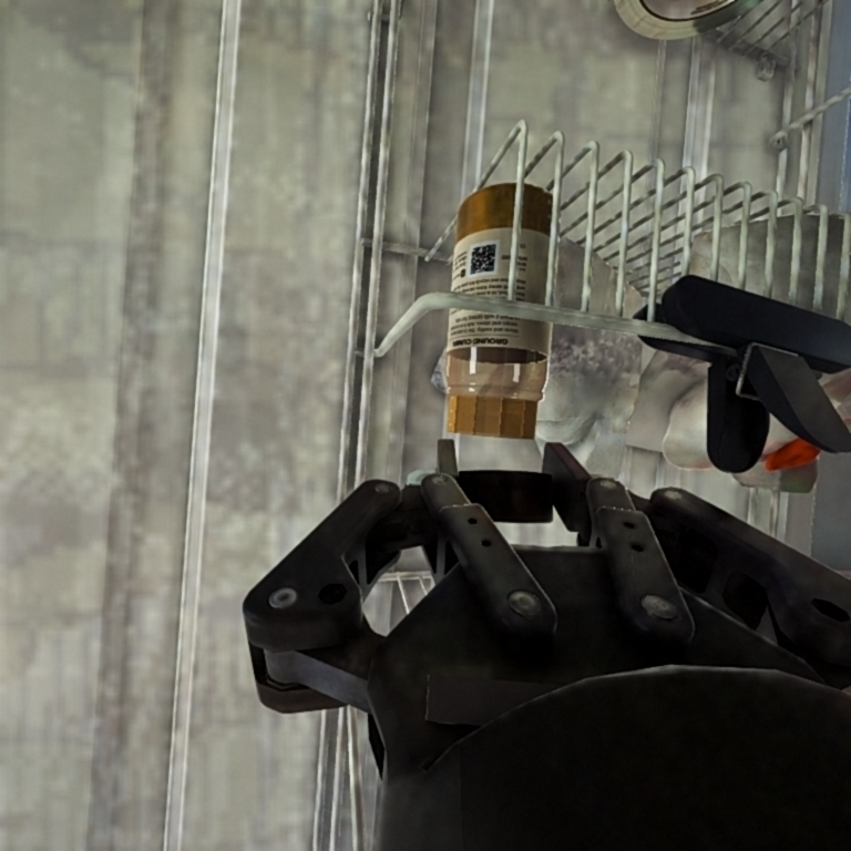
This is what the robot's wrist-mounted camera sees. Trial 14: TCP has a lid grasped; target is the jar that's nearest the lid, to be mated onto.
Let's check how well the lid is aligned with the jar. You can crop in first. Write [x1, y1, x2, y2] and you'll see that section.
[410, 380, 590, 560]
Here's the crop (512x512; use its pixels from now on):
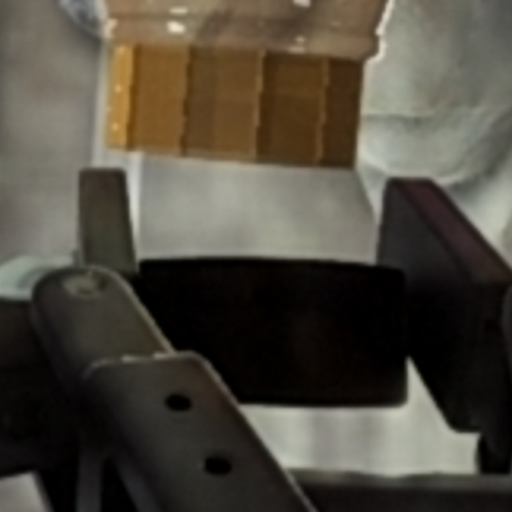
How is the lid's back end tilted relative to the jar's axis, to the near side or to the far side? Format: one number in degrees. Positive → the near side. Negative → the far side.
+13
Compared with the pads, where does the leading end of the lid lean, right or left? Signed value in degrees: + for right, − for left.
+1
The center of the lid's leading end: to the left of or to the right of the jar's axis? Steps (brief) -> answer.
Leading end at (254, 271), jar at (229, 156)
Gap along the axis ≈ 17.3 mm
Pushed straight on, it lands at (264, 159)
Its miss has a component of 34.5 px right
Scale that way ≈ 6.56 px/mm
Offset = 34.5 / 6.56 = 5.3 mm
Answer: Right
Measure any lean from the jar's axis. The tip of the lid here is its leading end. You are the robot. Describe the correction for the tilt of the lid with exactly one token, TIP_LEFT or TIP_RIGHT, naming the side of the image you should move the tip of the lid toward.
TIP_RIGHT
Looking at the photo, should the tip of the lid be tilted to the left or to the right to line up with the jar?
To the right.
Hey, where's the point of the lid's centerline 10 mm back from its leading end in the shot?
(255, 336)
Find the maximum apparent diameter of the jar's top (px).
250 px
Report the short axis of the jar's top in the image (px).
9 px
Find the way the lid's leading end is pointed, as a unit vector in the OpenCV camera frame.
[0.04, -0.98, 0.21]
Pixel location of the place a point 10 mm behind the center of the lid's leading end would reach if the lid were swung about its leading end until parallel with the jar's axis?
(249, 335)
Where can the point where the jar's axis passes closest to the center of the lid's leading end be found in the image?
(220, 267)
